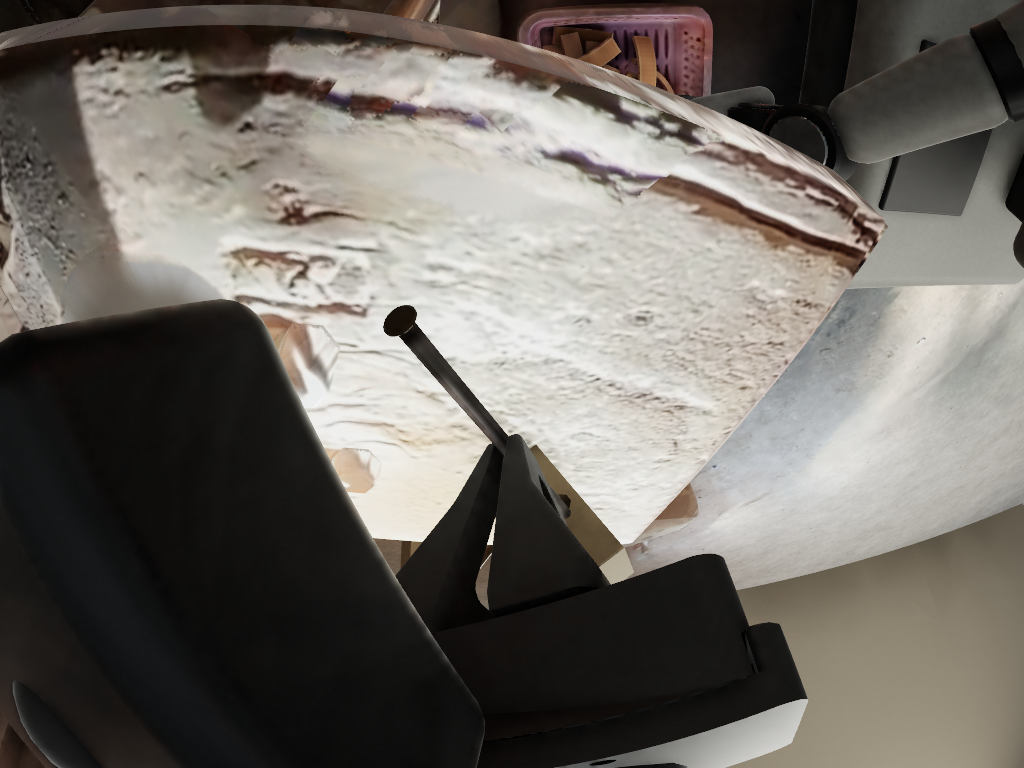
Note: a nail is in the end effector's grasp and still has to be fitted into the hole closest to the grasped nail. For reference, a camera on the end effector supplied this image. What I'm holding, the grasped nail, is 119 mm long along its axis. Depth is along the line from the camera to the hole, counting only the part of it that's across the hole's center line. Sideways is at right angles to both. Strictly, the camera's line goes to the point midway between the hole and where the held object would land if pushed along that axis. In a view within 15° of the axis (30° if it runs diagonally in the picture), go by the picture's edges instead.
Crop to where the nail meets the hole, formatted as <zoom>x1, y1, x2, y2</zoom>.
<zoom>540, 470, 640, 570</zoom>
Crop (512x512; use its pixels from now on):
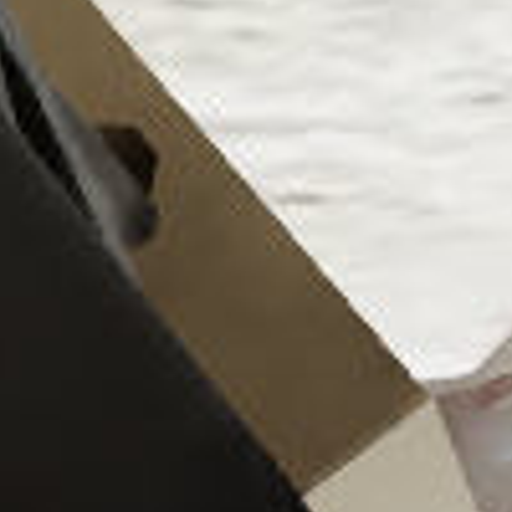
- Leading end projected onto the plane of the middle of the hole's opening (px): [142, 245]
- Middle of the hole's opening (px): [105, 170]
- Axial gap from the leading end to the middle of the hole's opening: 4.2 mm
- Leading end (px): [129, 224]
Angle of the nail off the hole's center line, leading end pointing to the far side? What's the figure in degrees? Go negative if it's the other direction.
0
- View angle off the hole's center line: 29°
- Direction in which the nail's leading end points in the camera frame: [0.40, 0.56, 0.72]
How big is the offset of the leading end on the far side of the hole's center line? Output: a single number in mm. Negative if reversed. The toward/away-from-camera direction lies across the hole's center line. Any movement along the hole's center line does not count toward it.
-7.6
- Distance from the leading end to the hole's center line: 7.6 mm
